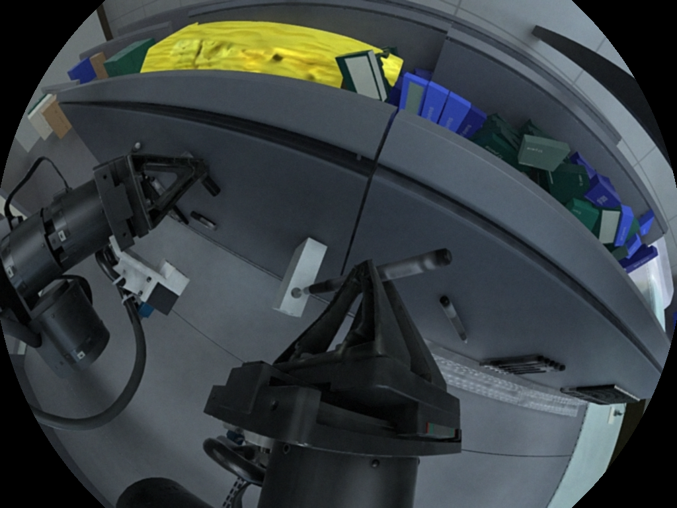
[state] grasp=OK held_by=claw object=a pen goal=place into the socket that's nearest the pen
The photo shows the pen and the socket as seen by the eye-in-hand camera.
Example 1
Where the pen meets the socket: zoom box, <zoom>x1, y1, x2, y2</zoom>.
<zoom>250, 260, 350, 360</zoom>
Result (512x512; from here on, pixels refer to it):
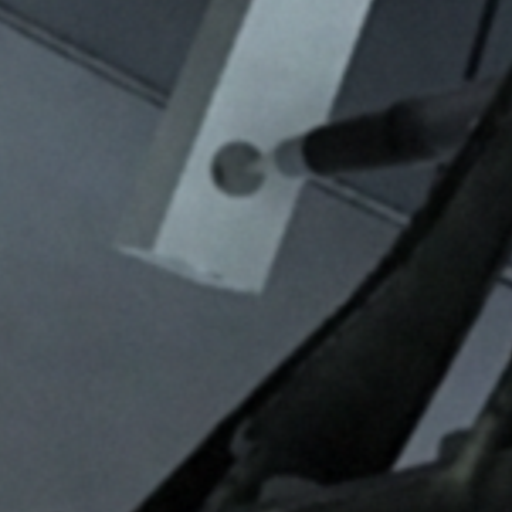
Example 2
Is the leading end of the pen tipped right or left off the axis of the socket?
left
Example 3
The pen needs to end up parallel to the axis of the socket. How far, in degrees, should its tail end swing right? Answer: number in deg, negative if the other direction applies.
-16.3
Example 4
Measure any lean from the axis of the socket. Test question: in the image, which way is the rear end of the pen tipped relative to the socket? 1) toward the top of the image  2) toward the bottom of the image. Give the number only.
1
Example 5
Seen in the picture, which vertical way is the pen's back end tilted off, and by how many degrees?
Up, 4.4°
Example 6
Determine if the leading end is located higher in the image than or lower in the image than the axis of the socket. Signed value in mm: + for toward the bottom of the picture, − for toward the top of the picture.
+0.1
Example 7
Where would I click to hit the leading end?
(245, 169)
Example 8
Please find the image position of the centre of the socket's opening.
(238, 169)
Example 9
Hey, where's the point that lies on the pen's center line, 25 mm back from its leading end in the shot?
(327, 151)
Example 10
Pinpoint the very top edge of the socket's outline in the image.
(239, 140)
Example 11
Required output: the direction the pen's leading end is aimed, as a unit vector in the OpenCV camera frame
[-0.65, 0.24, 0.72]
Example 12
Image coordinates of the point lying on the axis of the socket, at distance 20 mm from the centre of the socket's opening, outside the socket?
(269, 163)
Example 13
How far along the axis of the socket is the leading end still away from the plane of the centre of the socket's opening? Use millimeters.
Hard to tell from nearly end-on: about 0 to 19 mm. A look from the side would help.
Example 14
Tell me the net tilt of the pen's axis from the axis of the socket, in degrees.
16.9
